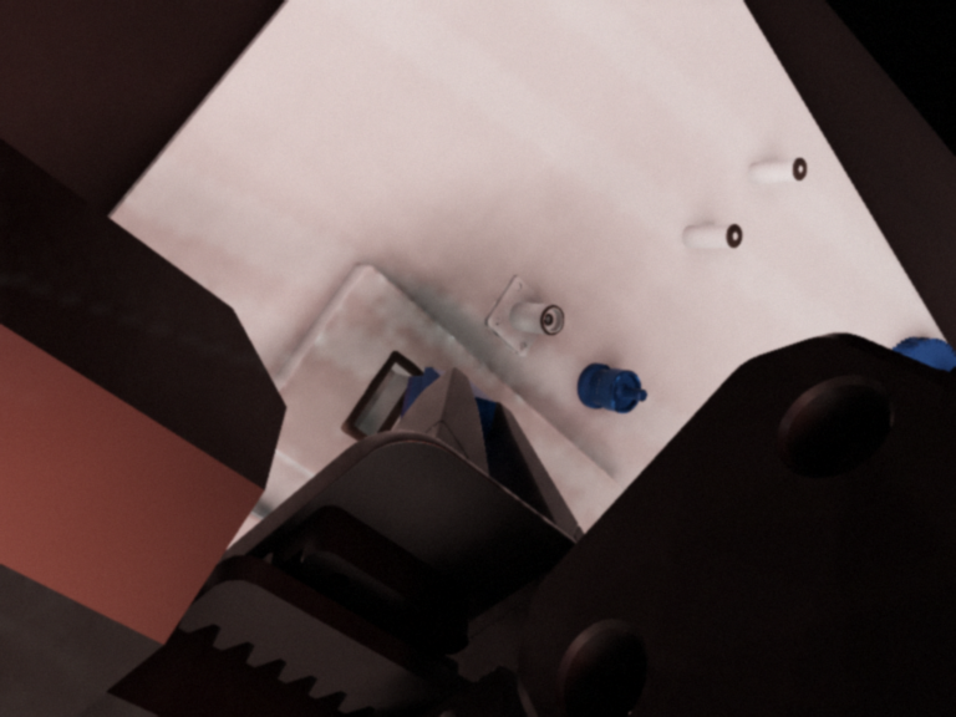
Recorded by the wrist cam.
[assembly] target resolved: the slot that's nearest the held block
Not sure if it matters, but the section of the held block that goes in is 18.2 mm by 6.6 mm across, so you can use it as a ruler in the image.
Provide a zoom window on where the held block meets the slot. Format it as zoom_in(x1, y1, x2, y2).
zoom_in(330, 310, 500, 480)
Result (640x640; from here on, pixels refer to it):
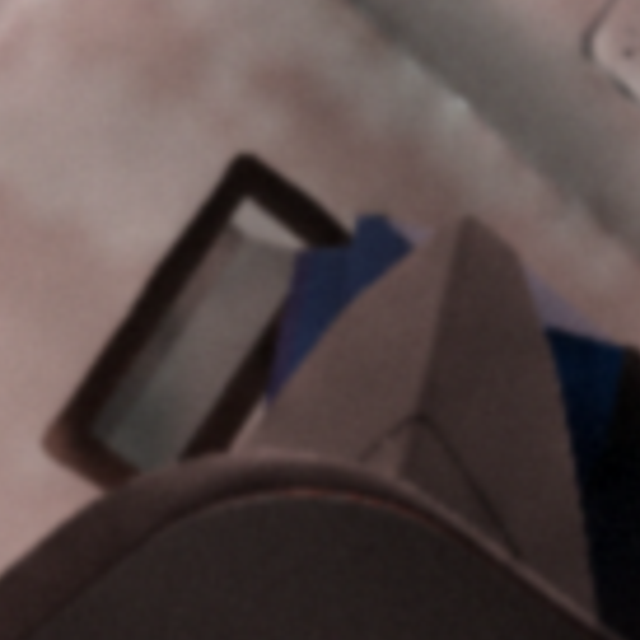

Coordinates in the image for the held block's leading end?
(313,406)

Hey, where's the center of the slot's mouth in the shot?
(206,341)

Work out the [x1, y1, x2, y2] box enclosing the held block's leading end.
[235, 248, 389, 563]

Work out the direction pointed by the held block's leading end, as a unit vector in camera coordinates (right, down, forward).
[-0.54, 0.04, 0.84]

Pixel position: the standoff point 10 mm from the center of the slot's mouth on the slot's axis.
(277,365)

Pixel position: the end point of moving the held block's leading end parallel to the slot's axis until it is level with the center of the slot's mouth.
(154,349)

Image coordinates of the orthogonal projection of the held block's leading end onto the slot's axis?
(368,395)

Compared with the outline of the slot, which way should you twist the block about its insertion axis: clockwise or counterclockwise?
Twist it clockwise.

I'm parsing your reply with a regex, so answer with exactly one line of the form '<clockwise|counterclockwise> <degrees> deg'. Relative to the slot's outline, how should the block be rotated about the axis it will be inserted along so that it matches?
clockwise 20 deg

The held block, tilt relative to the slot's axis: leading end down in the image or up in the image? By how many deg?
Down, 8 degrees

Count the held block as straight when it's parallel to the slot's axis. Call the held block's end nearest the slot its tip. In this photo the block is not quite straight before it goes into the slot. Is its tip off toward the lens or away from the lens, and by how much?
Away from the lens, 4°

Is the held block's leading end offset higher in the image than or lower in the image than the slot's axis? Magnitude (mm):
Lower, 1.7 mm

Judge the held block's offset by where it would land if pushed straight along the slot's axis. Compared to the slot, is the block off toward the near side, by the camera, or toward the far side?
Toward the near side, 3.5 mm.
